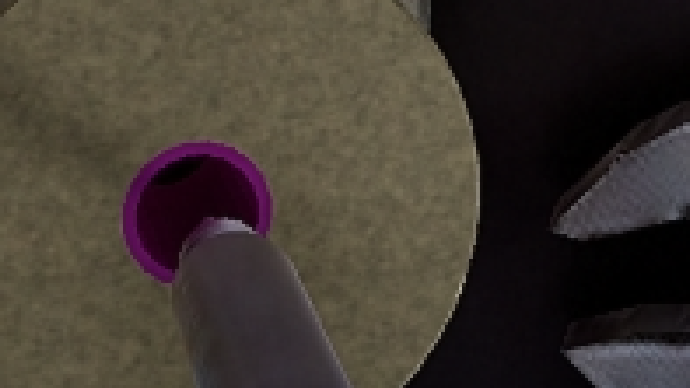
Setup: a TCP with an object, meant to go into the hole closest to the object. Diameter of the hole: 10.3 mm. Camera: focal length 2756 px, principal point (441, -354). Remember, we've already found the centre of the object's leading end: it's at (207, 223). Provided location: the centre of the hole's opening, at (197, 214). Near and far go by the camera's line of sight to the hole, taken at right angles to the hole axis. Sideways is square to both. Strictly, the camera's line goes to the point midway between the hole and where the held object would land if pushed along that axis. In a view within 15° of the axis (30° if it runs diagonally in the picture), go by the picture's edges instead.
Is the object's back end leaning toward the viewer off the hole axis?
yes

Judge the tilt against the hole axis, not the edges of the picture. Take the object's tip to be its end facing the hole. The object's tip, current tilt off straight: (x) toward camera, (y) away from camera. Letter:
y

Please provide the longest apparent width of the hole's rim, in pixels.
125 px

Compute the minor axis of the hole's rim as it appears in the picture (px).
116 px

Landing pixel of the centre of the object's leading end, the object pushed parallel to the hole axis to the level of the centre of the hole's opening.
(203, 215)

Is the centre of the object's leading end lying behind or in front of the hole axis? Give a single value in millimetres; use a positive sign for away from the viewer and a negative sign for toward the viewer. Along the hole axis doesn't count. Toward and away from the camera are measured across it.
+0.3

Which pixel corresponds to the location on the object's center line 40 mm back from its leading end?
(266, 374)

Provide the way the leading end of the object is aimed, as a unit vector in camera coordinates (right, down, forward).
[-0.19, -0.06, 0.98]
